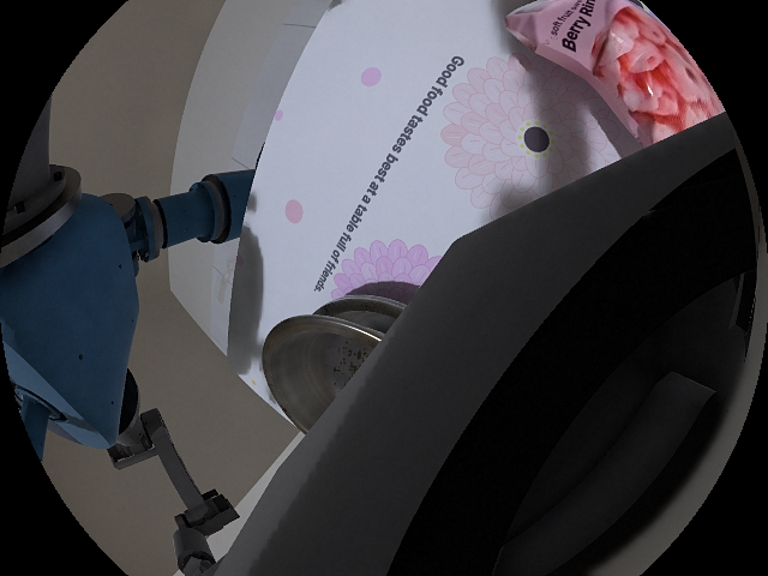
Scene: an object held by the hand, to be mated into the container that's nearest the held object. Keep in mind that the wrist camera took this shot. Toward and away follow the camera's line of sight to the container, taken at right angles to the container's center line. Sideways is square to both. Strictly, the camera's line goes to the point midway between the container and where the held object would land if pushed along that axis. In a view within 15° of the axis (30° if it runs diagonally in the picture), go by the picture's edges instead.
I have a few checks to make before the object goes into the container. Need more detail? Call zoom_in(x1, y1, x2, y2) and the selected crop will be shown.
zoom_in(260, 190, 540, 470)
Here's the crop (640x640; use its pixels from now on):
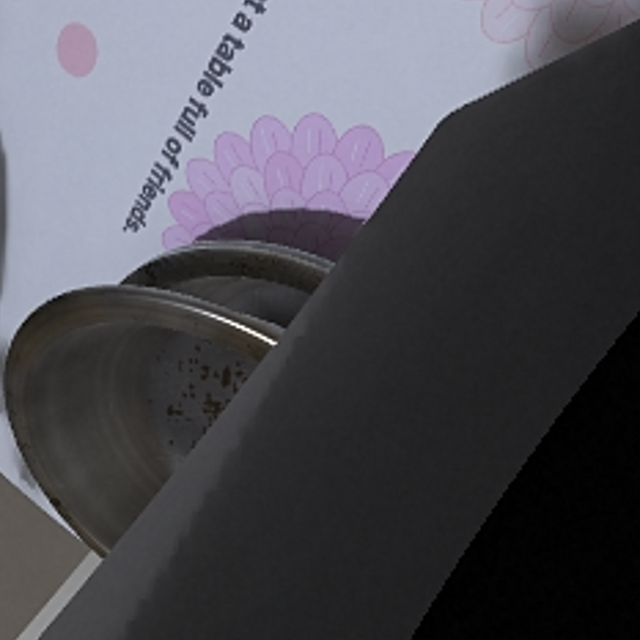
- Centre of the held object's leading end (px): [257, 426]
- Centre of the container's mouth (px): [266, 443]
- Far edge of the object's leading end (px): [220, 484]
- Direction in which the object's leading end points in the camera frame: [0.38, -0.38, 0.85]
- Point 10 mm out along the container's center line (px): [257, 458]
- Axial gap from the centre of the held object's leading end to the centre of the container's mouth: 0.0013 m
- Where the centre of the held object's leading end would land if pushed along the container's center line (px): [258, 424]
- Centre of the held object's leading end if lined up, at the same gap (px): [265, 445]
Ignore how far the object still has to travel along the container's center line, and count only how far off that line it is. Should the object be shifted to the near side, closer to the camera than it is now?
No
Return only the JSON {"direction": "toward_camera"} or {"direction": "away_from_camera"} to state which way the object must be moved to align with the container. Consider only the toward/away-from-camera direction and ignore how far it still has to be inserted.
{"direction": "away_from_camera"}
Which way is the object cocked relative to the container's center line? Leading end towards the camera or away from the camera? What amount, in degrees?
Away, 0.2 degrees
